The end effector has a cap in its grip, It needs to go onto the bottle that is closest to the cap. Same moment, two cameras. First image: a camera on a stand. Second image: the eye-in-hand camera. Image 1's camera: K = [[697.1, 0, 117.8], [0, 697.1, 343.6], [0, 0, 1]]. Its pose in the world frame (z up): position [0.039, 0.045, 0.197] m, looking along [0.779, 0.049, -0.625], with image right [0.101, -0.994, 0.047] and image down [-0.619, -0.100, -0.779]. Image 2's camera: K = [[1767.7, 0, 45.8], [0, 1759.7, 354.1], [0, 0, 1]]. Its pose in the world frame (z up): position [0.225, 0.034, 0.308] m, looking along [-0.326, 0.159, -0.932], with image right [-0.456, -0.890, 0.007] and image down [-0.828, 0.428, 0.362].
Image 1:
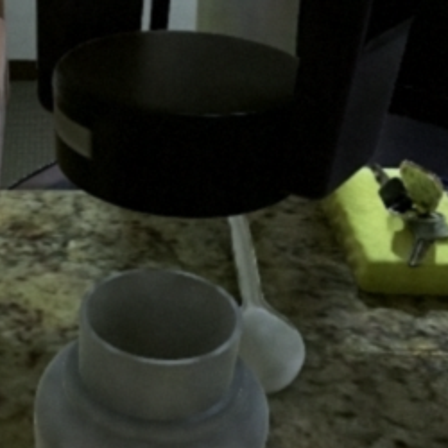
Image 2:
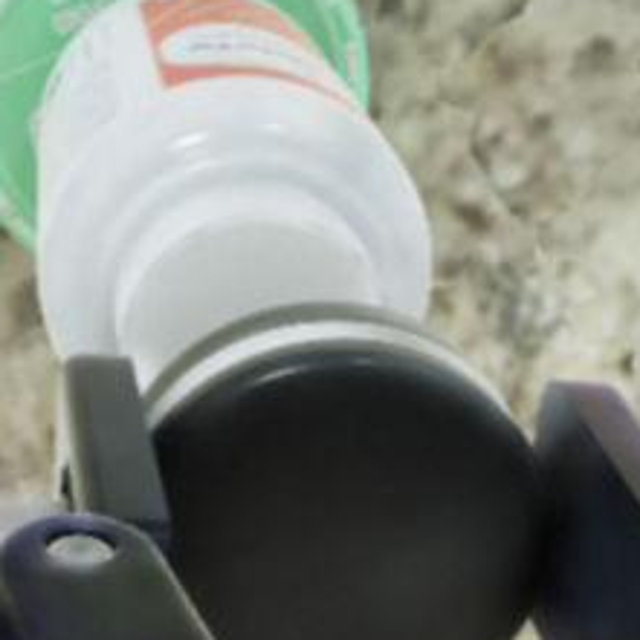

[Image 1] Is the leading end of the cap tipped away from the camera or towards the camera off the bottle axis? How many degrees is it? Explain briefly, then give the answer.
If it were straight, the cap would be seen about 67° from end-on
It's seen about 65° from end-on
Its rear end leans 67 - 65 = 2° towards the camera, so its leading end points away from the camera
Answer: Away, 2°
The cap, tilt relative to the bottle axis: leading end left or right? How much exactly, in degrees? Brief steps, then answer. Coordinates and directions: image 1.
Leading end at (179, 158)
10 mm back along its center line: (185, 96)
If it were straight, that would be at (186, 95)
The difference has a component of 0.8 px left
At about 6.6 px/mm, that's 0.8 / 6.6 = 0.1 mm
Its rear end leans asin(0.1 / 10) = 1° that way, so its leading end points right
Answer: Right, 1°
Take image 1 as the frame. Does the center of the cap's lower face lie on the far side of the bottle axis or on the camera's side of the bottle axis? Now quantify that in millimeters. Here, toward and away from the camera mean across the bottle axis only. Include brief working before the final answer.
Image 1: leading end at (179, 158), bottle at (161, 311)
Image 2: leading end at (313, 487), bottle at (256, 344)
Let g be the gap along the axis, d the offset away from image 1's camera, and s the offset to the right in image 1
s ≈ 0.4 mm
In image 1 it looks 24.9 mm out along the axis: 0.81 g + 0.58 d = 24.9
In image 2 it looks 15.2 mm out along the axis: 0.38 g - 0.92 d - 0.11 s = 15.2
Solving: g = 32.9 mm, d = -3.0 mm
Answer: Camera's side, 3.0 mm
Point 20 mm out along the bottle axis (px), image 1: (170, 219)
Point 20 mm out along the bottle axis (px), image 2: (279, 412)
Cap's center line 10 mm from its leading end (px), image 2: (328, 535)
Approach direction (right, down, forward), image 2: [-0.01, -0.36, 0.93]
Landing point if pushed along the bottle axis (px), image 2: (271, 365)
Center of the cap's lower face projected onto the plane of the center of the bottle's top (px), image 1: (162, 321)
